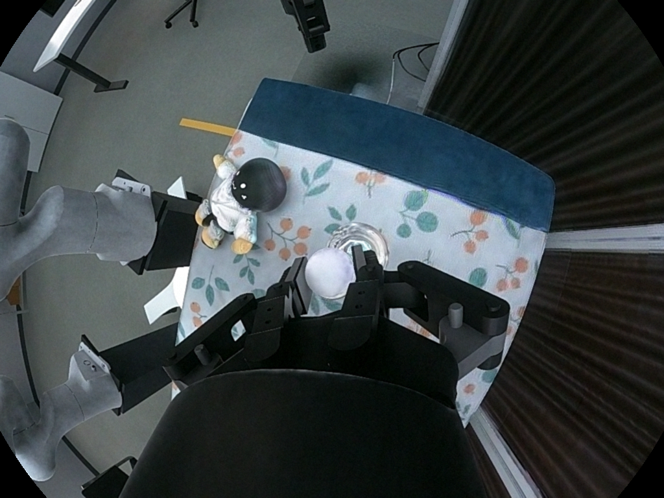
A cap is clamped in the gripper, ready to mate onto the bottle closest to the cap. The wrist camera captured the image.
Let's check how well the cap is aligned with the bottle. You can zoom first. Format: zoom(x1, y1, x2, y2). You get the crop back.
zoom(280, 180, 400, 300)
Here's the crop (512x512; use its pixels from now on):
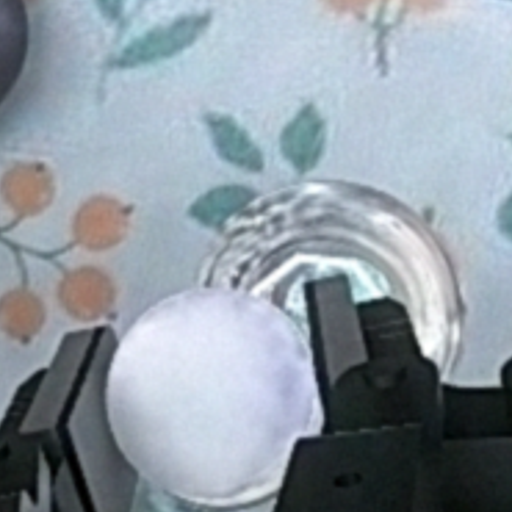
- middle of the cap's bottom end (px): (226, 407)
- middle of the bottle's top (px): (317, 327)
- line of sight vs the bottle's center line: 3°

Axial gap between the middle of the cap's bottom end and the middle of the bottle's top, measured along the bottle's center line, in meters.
Can't tell exactly from nearly end-on: roughly 0.007 to 0.027 m. A side view would settle it.
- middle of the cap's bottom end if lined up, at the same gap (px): (312, 333)
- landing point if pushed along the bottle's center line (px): (242, 392)

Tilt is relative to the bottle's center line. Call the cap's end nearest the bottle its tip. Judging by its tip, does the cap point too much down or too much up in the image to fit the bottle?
down

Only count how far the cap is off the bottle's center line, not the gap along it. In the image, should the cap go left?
No

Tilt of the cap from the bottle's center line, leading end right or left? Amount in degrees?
3° right

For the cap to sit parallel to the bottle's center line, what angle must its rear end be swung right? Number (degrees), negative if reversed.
3

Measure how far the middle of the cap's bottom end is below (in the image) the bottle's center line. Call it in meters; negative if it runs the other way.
0.011

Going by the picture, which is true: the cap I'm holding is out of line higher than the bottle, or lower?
lower
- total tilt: 16°
